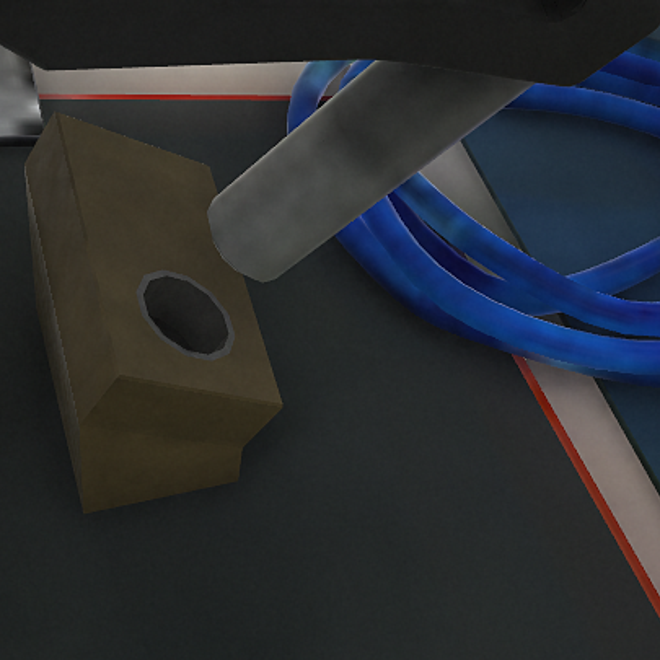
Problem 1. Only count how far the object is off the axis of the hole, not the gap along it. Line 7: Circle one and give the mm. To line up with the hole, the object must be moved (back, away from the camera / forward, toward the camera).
Forward, toward the camera, 2.3 mm
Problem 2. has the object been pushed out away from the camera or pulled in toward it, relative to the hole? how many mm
pushed out away from the camera, 2.3 mm
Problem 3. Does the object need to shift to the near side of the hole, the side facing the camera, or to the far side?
near
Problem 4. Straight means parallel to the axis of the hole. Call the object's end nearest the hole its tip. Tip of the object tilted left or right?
Left
